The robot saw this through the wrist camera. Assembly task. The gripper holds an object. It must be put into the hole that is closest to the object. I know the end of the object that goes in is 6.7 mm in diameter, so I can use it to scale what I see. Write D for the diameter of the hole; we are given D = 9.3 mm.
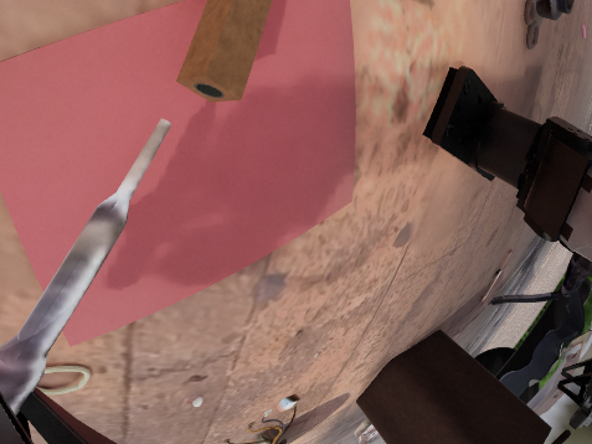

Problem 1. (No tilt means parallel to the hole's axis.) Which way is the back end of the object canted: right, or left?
It's canted left.
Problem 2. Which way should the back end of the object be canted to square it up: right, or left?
It should be canted right.
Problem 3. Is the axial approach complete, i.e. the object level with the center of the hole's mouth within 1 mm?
no
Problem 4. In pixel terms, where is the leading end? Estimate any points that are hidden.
(166, 121)
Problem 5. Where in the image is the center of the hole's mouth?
(209, 90)
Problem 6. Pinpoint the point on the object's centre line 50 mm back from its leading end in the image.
(88, 254)
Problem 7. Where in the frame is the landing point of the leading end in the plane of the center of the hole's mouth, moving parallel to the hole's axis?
(182, 80)
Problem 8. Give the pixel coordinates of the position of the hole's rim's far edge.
(207, 94)
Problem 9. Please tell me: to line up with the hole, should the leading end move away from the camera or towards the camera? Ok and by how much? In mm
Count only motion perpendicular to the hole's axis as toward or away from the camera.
away, 0.6 mm
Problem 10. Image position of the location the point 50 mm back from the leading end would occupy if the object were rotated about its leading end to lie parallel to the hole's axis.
(107, 264)
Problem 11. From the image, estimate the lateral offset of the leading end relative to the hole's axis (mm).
9.7 mm
